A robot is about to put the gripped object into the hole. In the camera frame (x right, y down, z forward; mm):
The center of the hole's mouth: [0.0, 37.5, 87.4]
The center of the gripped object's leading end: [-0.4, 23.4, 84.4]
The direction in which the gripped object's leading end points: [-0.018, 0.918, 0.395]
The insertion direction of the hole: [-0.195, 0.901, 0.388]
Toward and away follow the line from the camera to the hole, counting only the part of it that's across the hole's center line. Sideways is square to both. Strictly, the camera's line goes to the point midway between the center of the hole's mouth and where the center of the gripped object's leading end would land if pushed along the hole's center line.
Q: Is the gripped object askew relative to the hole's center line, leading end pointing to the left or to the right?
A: right
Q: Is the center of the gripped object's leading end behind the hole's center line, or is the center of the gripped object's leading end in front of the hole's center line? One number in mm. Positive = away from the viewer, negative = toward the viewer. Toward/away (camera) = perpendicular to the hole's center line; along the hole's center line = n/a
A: 2
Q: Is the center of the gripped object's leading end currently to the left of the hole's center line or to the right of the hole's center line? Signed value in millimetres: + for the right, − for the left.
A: -4
